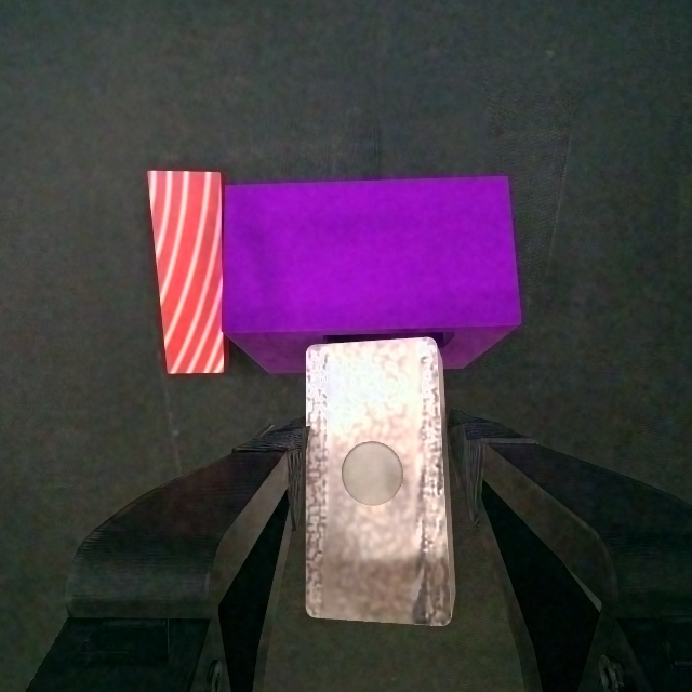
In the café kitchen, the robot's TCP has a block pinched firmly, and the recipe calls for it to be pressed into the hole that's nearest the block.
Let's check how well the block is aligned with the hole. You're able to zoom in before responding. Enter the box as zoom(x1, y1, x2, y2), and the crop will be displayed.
zoom(130, 270, 550, 690)
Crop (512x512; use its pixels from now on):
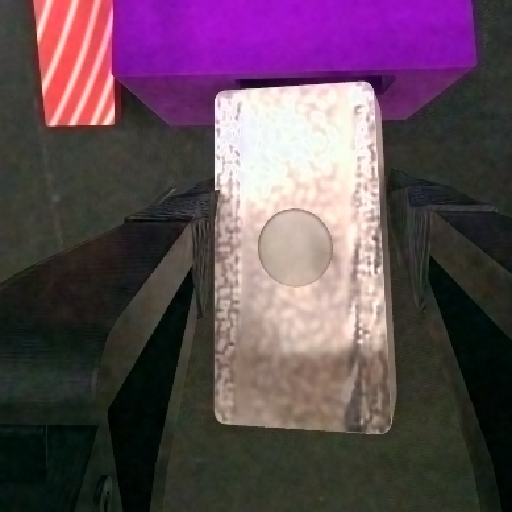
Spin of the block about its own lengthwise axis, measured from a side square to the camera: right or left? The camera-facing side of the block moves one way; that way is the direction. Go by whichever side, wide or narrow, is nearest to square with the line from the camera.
left
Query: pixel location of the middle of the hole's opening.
[313, 87]
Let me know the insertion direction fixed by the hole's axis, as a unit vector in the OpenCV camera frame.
[-0.02, -0.98, 0.20]
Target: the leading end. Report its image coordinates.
[300, 96]
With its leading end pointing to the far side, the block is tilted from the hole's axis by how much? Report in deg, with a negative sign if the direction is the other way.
1
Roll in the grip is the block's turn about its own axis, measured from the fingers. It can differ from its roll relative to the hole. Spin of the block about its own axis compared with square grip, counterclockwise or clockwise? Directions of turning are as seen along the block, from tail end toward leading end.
counterclockwise
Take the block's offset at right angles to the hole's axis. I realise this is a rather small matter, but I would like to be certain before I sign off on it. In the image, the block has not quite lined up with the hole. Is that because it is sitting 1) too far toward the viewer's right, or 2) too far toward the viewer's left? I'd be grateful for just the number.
2
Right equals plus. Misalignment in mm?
-3.2 mm
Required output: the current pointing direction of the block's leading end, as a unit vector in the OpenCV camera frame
[-0.01, -0.97, 0.22]
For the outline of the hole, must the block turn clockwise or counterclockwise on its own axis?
clockwise
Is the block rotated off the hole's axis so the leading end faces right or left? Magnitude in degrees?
right, 1 deg
